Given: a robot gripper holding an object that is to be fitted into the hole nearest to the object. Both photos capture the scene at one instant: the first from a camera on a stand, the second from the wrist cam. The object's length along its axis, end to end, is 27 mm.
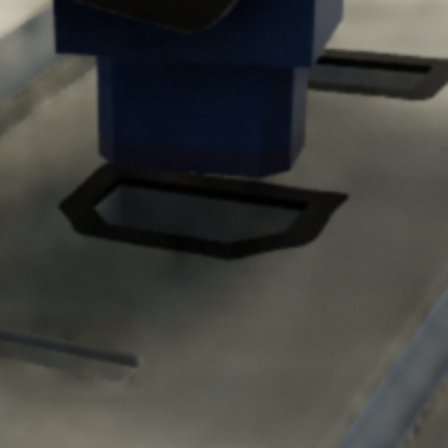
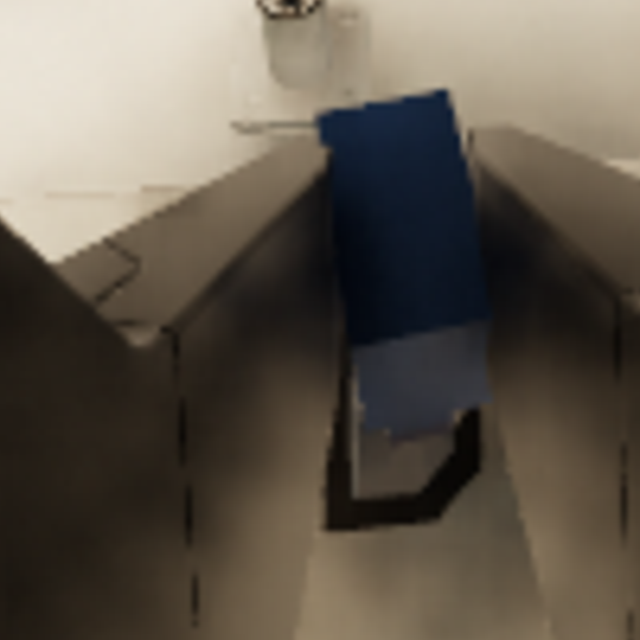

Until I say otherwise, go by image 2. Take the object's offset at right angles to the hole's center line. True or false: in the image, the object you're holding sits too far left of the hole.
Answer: False
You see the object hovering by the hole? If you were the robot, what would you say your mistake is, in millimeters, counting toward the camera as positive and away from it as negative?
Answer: -2 mm
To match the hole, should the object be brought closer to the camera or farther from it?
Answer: Closer
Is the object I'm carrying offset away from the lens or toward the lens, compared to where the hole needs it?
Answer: It's offset away from the lens.
